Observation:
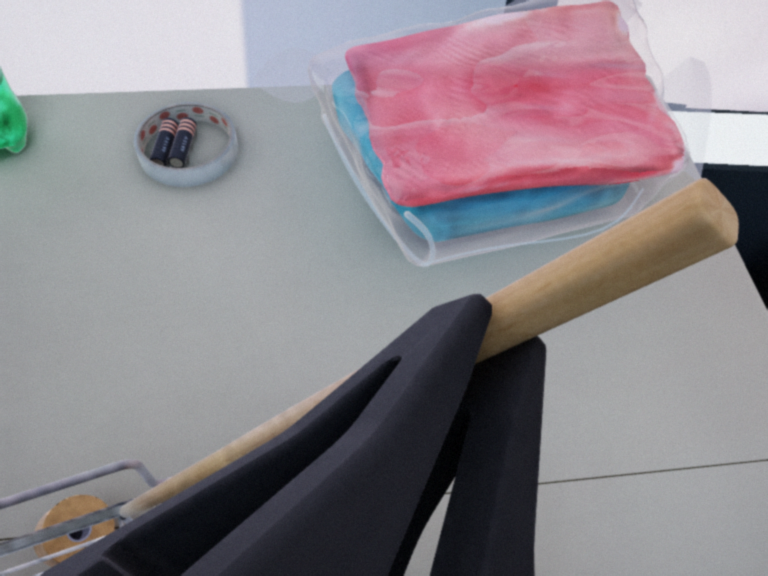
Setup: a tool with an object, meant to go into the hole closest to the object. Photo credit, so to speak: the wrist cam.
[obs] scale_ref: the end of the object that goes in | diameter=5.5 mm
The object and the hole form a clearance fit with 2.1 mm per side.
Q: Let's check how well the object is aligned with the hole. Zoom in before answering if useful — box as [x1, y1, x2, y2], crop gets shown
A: [40, 456, 160, 576]
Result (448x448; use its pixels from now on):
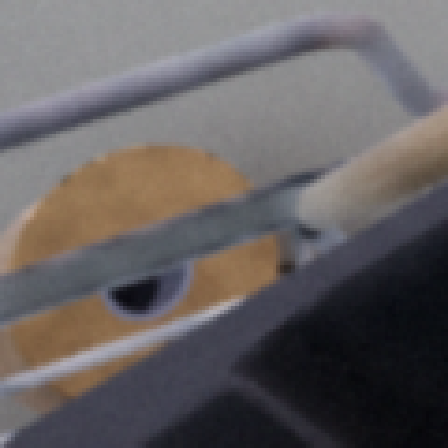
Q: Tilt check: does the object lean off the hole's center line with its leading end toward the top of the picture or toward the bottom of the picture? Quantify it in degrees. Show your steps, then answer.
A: Leading end at [320, 206]
30 mm back along its center line: [413, 159]
If it were straight, that would be at [391, 173]
The difference has a component of 15.1 px toward the top of the picture
At about 11.32 px/mm, that's 15.1 / 11.32 = 1.3 mm
Its tail end leans asin(1.3 / 30) = 2° that way, so its leading end points toward the bottom of the picture
Answer: down, 2 degrees
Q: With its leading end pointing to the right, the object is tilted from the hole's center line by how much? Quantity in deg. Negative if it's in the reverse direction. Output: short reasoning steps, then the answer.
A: Leading end at [320, 206]
30 mm back along its center line: [413, 159]
If it were straight, that would be at [391, 173]
The difference has a component of 20.4 px to the right
At about 11.01 px/mm, that's 20.4 / 11.01 = 1.9 mm
Its tail end leans asin(1.9 / 30) = 4° that way, so its leading end points to the left
Answer: -4
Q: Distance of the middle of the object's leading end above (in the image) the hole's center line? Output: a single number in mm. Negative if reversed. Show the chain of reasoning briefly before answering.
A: Leading end at [320, 206], hole at [145, 274]
Gap along the axis ≈ 103.5 mm
Pushed straight in, it lands at [154, 285]
Its miss has a component of 11.2 px toward the bottom of the picture
Scale that way ≈ 8.0 px/mm
Offset = 11.2 / 8.0 = 1.4 mm
Answer: -1.4
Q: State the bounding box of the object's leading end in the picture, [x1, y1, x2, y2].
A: [295, 181, 346, 232]
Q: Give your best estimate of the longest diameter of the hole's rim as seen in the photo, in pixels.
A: 83 px
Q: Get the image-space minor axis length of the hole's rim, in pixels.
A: 72 px
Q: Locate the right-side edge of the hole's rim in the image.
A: [184, 276]
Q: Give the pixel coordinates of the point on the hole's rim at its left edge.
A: [106, 272]
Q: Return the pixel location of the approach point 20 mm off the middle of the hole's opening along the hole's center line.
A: [171, 261]
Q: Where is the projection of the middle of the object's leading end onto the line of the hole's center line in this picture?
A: [309, 191]
